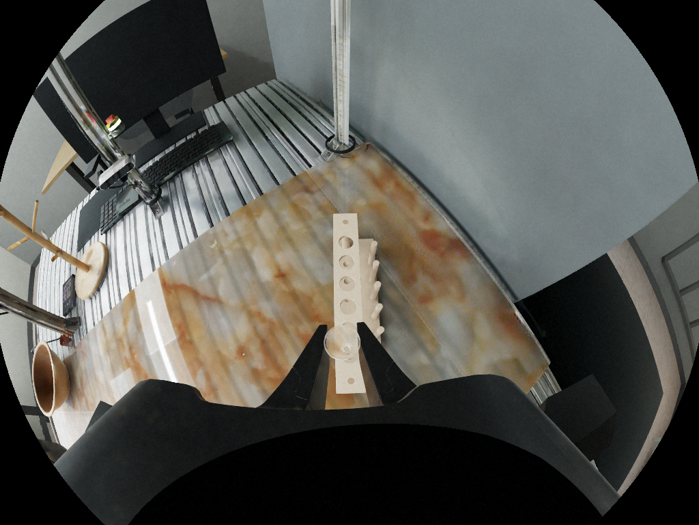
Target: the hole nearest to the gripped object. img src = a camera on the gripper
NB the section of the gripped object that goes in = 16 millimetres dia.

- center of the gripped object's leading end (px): (347, 348)
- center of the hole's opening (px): (349, 354)
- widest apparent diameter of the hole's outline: 17 px
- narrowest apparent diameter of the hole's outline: 17 px
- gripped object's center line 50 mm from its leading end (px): (346, 348)
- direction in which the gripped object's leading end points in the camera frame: [0.00, 0.36, 0.93]
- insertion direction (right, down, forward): [-0.01, 0.39, 0.92]
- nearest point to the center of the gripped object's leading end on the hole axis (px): (349, 354)
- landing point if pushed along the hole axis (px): (347, 349)

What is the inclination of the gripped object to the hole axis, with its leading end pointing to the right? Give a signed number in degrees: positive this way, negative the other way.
1

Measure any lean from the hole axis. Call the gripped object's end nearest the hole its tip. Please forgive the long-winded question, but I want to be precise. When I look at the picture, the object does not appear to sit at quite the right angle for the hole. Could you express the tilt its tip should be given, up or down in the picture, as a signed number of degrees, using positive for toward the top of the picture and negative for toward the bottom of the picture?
-2°

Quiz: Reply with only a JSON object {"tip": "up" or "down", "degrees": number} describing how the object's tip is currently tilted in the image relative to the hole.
{"tip": "up", "degrees": 2}

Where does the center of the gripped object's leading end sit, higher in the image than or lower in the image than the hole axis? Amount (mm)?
higher, 6.4 mm

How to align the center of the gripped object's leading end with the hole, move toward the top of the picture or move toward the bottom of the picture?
down
